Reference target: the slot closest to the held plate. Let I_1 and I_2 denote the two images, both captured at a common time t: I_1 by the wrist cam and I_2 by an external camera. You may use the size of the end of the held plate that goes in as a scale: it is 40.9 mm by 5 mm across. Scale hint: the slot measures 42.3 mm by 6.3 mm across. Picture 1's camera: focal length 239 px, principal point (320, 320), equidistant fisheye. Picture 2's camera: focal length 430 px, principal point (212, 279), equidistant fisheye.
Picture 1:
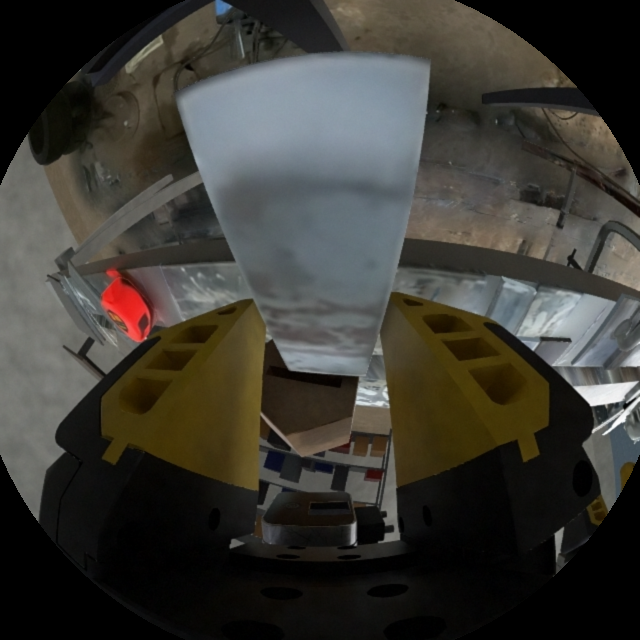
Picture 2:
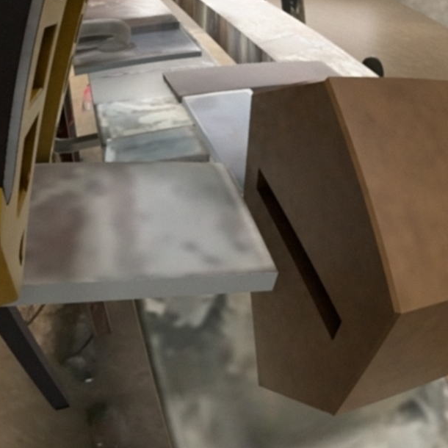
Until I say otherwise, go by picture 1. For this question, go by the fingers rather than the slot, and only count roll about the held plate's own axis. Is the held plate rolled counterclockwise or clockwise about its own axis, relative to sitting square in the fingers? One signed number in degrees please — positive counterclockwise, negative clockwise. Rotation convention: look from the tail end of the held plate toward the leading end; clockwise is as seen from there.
-7
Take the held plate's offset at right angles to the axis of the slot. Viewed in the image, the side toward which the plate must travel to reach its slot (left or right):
Left
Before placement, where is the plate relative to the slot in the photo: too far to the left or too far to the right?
It's too far to the right.
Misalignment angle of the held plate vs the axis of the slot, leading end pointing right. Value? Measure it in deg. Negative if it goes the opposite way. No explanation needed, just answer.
1
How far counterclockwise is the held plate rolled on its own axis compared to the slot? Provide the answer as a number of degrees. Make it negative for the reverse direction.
6
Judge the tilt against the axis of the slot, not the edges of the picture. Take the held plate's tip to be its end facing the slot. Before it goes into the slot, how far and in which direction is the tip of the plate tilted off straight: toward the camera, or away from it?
10° away from the camera
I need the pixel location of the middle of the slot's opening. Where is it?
(303, 376)
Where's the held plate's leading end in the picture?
(327, 370)
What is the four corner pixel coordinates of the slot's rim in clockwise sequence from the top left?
(269, 365), (342, 377), (340, 388), (265, 374)
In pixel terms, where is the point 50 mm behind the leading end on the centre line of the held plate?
(321, 317)
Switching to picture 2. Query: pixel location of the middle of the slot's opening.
(292, 242)
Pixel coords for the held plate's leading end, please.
(247, 217)
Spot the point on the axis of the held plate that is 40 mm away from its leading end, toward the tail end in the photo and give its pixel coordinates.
(57, 221)
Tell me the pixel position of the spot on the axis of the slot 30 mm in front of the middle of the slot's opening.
(137, 270)
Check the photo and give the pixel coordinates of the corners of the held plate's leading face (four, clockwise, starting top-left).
(226, 162), (282, 271), (275, 291), (223, 179)
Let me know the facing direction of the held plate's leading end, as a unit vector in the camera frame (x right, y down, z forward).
[0.96, -0.05, 0.27]
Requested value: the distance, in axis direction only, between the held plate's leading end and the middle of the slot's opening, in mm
4.7 mm
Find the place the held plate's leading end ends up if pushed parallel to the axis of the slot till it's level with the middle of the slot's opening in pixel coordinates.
(268, 214)
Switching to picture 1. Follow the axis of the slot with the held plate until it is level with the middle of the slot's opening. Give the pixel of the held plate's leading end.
(327, 374)
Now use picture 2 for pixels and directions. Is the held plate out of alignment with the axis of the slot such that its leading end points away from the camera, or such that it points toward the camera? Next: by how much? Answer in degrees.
Away, 5 degrees
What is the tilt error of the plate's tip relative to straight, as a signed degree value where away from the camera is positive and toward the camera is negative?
+5°
